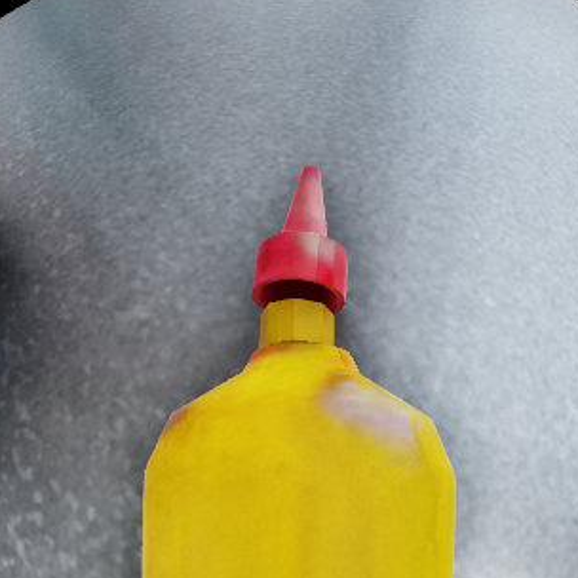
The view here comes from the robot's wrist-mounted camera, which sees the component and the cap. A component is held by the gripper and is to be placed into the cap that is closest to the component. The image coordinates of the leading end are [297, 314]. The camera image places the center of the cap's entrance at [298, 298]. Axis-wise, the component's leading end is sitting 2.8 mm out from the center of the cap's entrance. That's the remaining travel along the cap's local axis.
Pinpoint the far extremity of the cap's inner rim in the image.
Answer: [296, 315]
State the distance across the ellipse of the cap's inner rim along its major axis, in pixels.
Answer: 80 px
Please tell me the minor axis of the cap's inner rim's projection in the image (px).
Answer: 36 px
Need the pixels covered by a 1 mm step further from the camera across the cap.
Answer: 2.2
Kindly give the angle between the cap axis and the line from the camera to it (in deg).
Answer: 62.6°
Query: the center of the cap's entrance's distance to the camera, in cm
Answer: 9.6 cm
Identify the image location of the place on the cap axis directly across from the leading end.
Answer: [296, 310]
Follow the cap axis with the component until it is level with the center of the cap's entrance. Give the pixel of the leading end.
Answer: [298, 303]
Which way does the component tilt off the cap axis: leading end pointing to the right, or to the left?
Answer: Left
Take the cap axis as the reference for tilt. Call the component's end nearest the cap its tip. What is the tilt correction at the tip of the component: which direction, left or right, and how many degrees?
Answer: Right, 4.3°
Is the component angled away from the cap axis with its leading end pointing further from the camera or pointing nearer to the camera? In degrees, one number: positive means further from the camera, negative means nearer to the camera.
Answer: 1.0
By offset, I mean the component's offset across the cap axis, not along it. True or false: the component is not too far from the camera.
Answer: False
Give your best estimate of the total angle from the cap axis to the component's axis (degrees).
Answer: 4.4°
